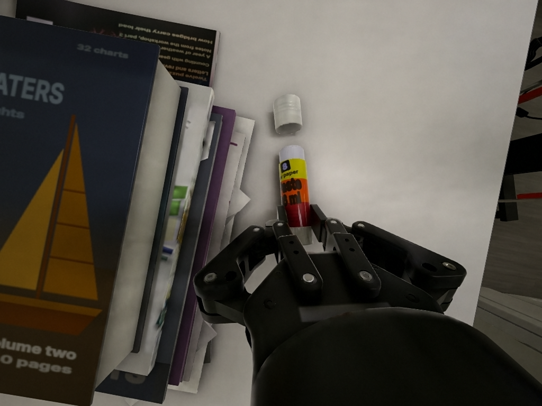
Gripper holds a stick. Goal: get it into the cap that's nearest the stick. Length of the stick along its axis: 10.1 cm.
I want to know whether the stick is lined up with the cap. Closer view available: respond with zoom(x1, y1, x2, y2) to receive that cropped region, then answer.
zoom(220, 100, 370, 250)
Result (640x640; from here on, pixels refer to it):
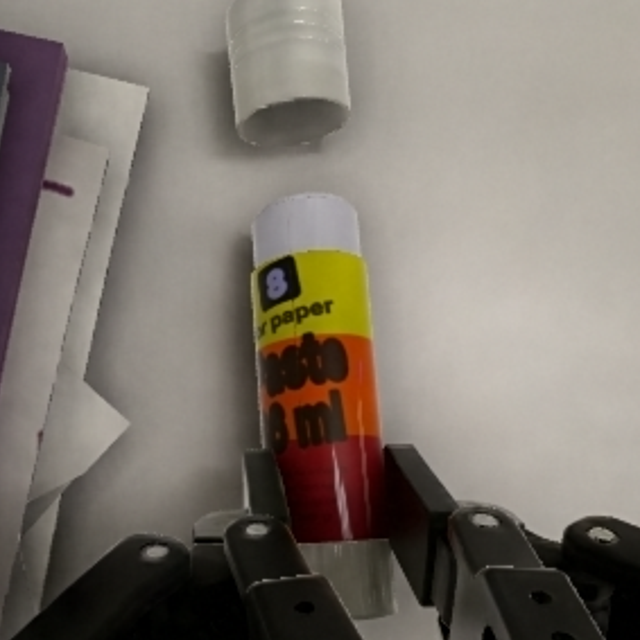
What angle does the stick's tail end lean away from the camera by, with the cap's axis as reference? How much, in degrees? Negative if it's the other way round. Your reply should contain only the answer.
-8
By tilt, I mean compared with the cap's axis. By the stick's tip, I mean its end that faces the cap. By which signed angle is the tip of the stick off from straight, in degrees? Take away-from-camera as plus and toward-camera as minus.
+8°
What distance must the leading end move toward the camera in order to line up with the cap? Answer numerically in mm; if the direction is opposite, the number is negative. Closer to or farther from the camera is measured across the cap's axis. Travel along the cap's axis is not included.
1.6
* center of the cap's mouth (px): (293, 123)
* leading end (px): (303, 213)
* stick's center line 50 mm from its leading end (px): (318, 403)
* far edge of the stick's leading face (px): (305, 233)
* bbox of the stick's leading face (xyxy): [256, 190, 351, 233]
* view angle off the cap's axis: 67 deg
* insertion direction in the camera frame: [-0.10, -1.00, -0.01]
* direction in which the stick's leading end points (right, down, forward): [-0.06, -0.99, 0.13]
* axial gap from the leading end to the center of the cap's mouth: 22.6 mm
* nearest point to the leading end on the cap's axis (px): (301, 212)
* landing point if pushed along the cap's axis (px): (295, 126)
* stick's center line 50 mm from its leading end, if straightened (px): (321, 406)
